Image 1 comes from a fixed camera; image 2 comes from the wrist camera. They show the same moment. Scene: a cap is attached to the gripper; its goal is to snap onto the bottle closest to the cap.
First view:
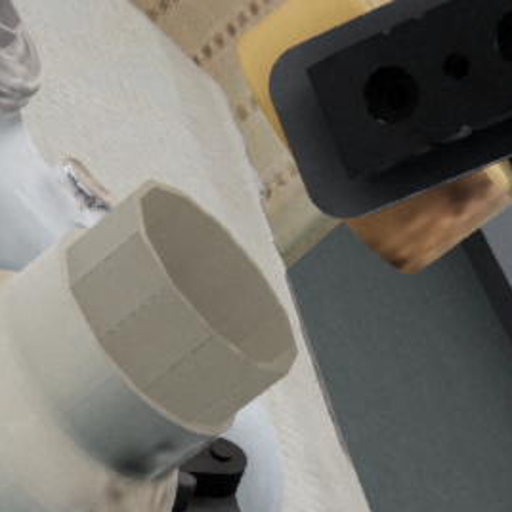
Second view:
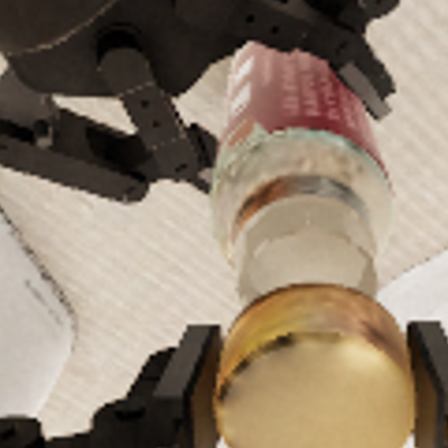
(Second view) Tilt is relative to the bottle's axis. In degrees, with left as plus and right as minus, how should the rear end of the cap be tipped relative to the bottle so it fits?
-4°
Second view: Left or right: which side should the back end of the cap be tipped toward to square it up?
Right
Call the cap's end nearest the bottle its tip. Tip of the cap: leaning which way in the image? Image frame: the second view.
Right
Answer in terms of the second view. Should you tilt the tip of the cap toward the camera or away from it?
toward
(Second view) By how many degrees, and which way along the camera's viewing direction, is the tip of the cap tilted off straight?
2° away from the camera
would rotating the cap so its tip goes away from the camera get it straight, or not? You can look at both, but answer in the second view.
no
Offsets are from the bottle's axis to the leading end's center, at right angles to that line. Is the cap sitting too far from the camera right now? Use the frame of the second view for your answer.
Yes
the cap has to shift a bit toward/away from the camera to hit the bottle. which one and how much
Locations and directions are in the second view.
toward, 3.3 mm
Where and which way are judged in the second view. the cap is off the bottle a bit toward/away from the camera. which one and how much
away, 3.3 mm
